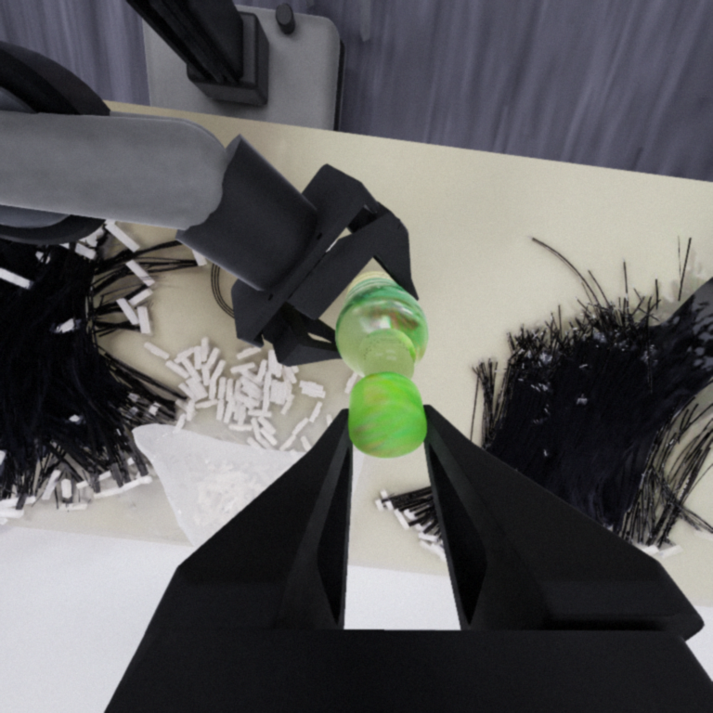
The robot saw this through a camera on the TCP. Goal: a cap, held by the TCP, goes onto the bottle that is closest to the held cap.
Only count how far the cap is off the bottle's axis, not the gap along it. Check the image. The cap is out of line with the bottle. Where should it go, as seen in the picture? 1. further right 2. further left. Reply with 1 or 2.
1

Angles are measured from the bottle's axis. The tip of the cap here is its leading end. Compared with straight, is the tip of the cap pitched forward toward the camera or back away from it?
The tip is pitched forward toward the camera.

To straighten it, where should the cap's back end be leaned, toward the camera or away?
It should be leaned toward the camera.

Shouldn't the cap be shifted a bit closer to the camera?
Yes

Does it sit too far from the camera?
Yes.
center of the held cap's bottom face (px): (384, 400)
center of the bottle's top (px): (388, 369)
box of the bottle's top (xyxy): [363, 344, 414, 392]
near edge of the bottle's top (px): (385, 345)
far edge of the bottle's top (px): (392, 392)
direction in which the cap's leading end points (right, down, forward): [0.03, -0.50, 0.87]
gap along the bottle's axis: 18.9 mm
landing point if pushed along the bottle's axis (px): (382, 381)
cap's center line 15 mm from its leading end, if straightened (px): (386, 419)
